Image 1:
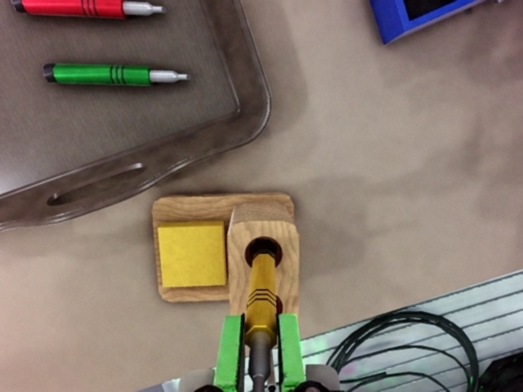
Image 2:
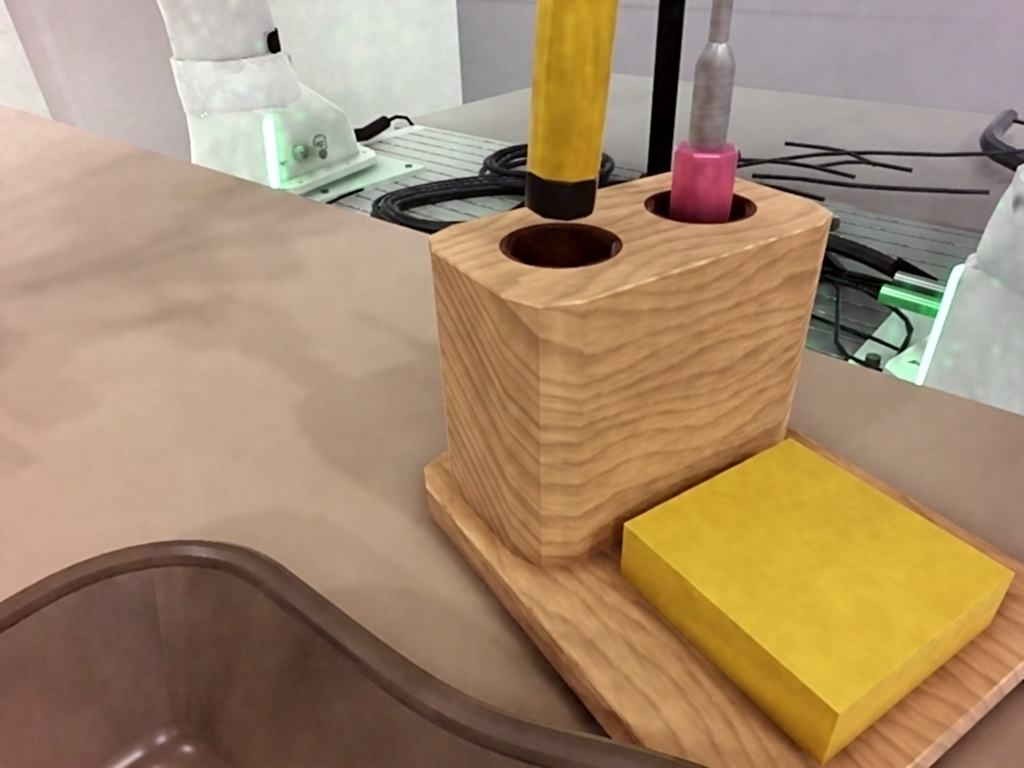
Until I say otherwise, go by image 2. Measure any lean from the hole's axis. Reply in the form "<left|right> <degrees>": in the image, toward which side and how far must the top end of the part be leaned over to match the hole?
left 5
